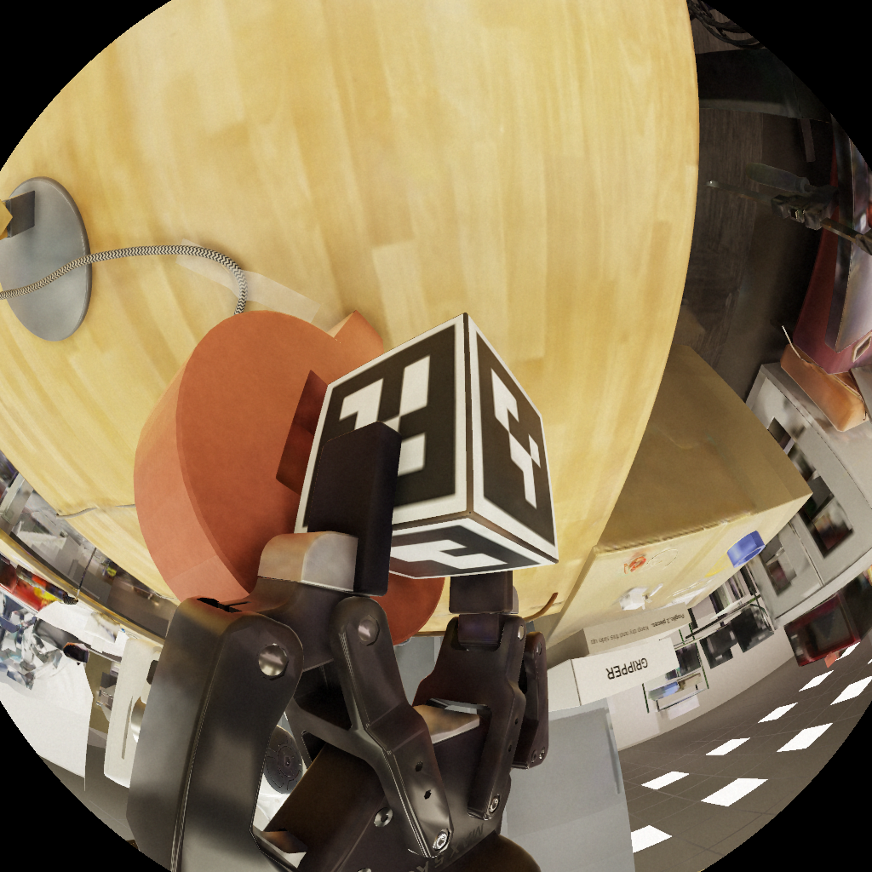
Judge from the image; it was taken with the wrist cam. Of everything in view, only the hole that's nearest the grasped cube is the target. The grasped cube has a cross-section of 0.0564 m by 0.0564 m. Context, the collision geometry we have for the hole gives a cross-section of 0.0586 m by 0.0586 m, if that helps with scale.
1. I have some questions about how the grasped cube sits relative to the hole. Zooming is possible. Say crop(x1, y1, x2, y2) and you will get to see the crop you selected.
crop(160, 300, 560, 700)
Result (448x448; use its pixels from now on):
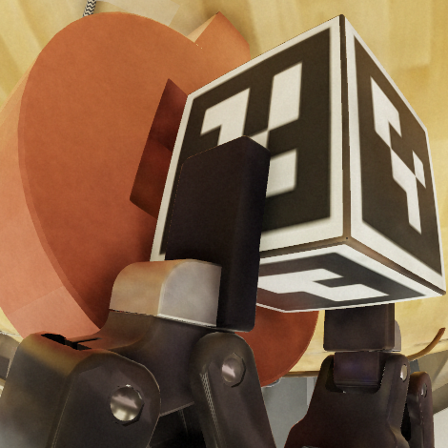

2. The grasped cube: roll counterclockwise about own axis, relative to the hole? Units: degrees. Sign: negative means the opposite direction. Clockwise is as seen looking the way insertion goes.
8

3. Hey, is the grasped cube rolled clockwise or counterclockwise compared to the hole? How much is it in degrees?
Counterclockwise, 8°
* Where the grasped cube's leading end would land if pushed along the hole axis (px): (217, 219)

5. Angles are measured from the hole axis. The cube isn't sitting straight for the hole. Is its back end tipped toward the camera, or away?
Toward

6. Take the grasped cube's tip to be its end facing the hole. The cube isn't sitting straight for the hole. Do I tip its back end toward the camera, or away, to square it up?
Away
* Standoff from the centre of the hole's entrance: 8.2 mm

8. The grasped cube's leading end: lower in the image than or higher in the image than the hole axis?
Lower

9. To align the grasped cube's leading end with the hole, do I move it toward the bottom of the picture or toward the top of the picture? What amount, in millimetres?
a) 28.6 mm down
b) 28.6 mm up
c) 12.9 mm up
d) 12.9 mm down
c
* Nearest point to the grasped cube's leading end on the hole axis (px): (230, 168)
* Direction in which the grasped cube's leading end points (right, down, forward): [-0.82, 0.28, 0.50]

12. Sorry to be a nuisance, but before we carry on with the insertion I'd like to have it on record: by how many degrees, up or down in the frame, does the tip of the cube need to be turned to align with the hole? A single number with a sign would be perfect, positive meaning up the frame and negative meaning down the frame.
-8°
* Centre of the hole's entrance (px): (212, 178)
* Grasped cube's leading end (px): (235, 210)

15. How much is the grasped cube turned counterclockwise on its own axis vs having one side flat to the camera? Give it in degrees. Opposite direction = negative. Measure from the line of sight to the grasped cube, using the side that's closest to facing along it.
-32
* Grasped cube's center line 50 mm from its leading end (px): (379, 170)

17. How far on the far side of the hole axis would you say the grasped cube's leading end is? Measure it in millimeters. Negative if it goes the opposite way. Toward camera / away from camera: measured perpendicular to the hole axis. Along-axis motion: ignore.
-9.4
